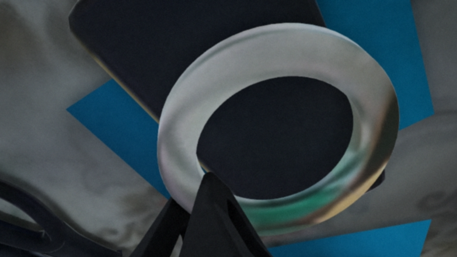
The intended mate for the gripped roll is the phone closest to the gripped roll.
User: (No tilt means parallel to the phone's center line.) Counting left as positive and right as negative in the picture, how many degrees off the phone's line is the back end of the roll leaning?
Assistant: -2.5°
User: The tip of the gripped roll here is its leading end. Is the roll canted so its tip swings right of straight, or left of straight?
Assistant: Left
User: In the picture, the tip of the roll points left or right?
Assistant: left
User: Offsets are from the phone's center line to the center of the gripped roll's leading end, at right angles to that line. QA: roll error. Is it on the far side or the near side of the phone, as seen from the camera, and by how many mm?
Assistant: Near side, 7 mm
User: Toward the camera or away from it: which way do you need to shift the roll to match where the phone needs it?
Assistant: Away
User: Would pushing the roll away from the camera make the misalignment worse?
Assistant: No
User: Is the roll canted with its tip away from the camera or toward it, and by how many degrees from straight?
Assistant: Tip away from the camera, 3.7°
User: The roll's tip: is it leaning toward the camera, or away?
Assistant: away
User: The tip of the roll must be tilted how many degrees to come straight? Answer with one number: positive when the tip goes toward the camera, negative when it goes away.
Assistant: +3.7°
